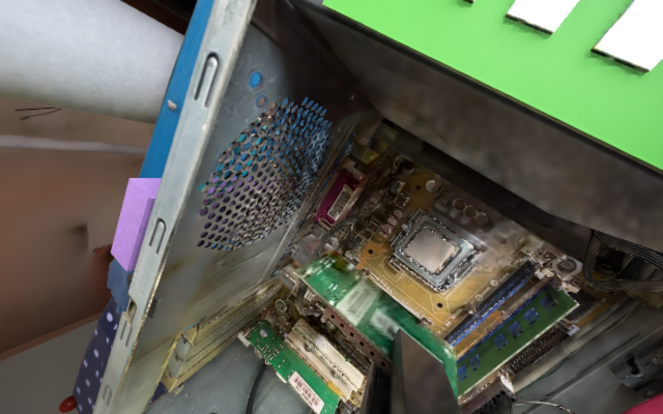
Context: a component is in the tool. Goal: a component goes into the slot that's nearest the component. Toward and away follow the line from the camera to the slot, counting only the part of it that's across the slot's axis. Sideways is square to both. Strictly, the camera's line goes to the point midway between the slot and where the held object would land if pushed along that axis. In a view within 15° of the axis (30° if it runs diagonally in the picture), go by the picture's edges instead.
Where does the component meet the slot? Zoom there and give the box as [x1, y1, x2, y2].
[160, 44, 530, 414]
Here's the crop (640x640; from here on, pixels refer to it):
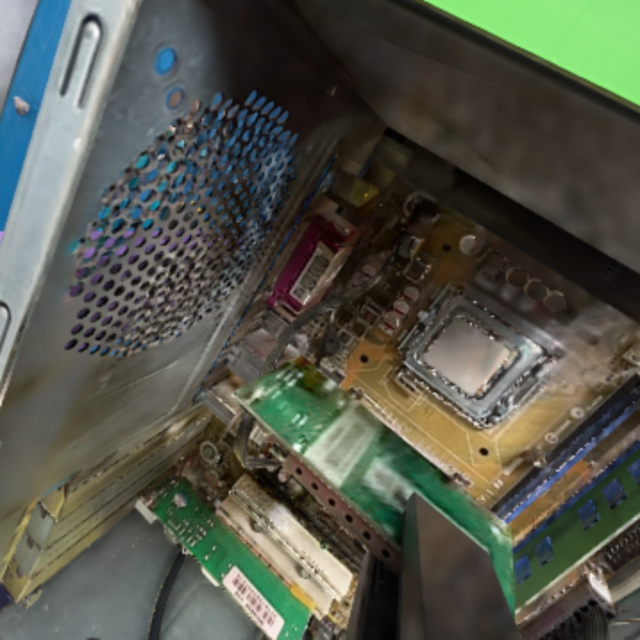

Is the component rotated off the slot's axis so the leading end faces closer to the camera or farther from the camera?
Farther
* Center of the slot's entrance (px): [148, 287]
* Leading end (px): [265, 379]
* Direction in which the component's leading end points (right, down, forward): [-0.76, -0.56, 0.33]
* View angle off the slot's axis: 60°
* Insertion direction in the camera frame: [-0.77, -0.58, 0.26]
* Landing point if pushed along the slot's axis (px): [151, 281]
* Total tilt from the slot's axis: 4°
